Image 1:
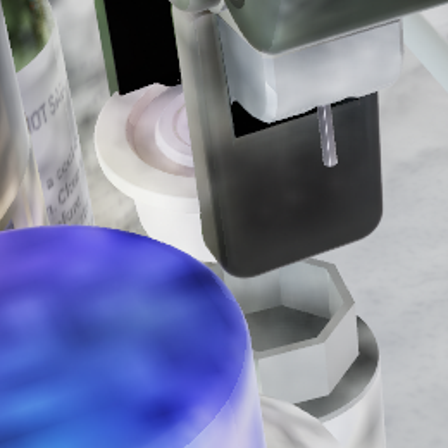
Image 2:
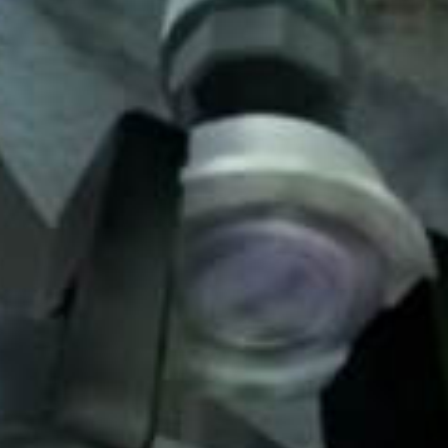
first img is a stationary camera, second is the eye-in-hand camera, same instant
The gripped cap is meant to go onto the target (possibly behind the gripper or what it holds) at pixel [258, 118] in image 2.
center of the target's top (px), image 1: [268, 301]
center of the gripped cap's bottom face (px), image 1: [246, 193]
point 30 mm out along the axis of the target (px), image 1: [247, 119]
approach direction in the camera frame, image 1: [0.11, 0.79, 0.60]
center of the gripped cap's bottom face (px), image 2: [259, 217]
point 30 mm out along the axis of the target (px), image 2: [255, 300]
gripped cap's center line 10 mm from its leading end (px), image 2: [262, 281]
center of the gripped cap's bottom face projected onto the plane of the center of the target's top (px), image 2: [260, 109]
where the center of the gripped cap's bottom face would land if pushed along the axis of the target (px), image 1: [260, 307]
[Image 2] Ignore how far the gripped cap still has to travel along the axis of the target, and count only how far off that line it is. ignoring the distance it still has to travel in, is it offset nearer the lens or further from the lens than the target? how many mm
nearer the lens, 2 mm
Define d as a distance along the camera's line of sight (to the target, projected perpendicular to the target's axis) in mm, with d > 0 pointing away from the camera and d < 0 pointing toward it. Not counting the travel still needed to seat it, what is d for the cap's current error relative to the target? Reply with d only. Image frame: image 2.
-2
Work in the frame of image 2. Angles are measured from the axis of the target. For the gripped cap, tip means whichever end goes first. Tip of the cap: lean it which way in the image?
Right
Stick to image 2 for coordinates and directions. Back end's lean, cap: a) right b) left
a
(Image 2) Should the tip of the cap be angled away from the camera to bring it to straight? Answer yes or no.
no
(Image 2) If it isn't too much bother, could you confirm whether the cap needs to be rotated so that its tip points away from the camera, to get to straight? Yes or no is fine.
No
